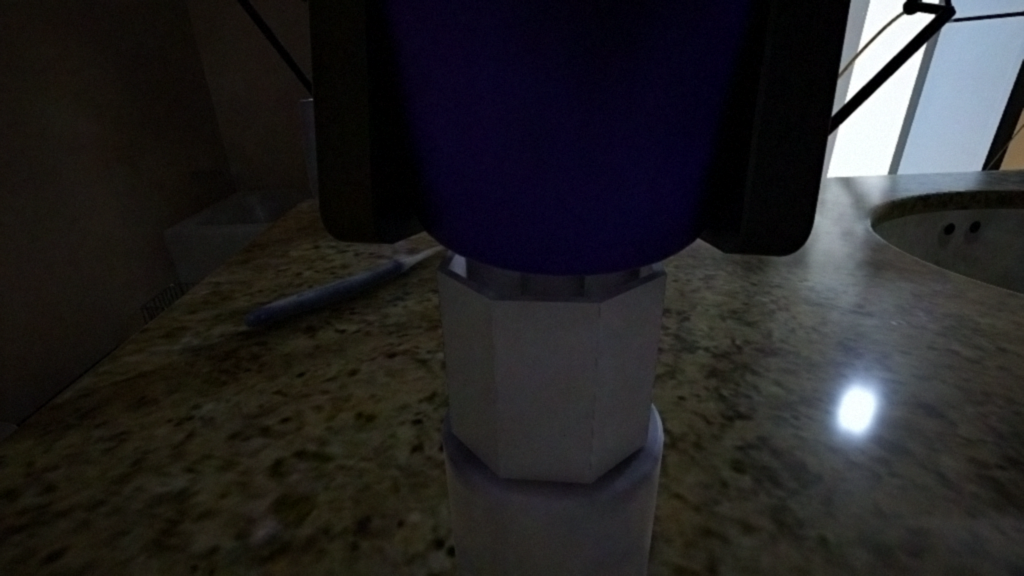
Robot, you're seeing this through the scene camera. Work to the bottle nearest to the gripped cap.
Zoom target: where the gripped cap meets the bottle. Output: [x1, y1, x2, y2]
[340, 0, 870, 530]
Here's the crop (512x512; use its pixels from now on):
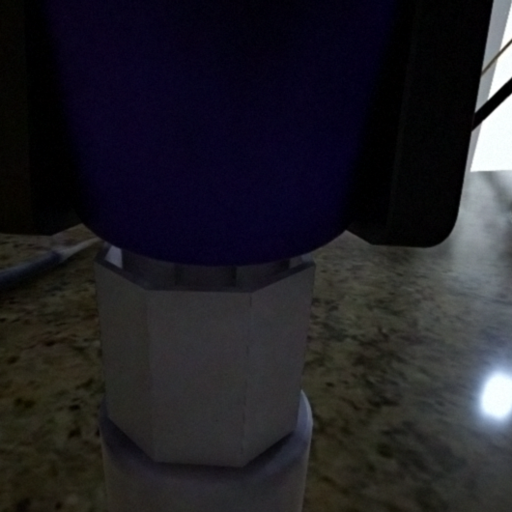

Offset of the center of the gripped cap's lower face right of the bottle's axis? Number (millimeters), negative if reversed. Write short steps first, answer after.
Bottom at (211, 200), bottle at (204, 245)
Gap along the axis ≈ 7.1 mm
Pushed straight on, it lands at (210, 249)
Its miss has a component of 6.2 px right
Scale that way ≈ 7.09 px/mm
Offset = 6.2 / 7.09 = 0.9 mm
So: 0.9

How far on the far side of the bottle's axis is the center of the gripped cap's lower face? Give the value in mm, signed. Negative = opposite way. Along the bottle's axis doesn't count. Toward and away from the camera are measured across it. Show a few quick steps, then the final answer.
Bottom at (211, 200), bottle at (204, 245)
Gap along the axis ≈ 7.1 mm
Pushed straight on, it lands at (210, 249)
Its miss has a component of 4.1 px toward the camera
Scale that way ≈ 2.53 px/mm
Offset = 4.1 / 2.53 = 1.6 mm
So: -1.6

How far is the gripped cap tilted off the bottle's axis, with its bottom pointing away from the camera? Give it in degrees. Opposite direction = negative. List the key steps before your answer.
If it were straight, the gripped cap would be seen about 75° from end-on
It's seen about 65° from end-on
Its back end leans 75 - 65 = 10° toward the camera, so its bottom points away from the camera
So: 10

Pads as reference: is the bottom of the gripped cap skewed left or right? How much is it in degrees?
0°
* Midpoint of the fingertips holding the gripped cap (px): (206, 234)
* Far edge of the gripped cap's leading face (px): (211, 152)
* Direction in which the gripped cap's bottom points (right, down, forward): [0.01, 0.82, 0.57]
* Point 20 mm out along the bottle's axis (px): (206, 96)
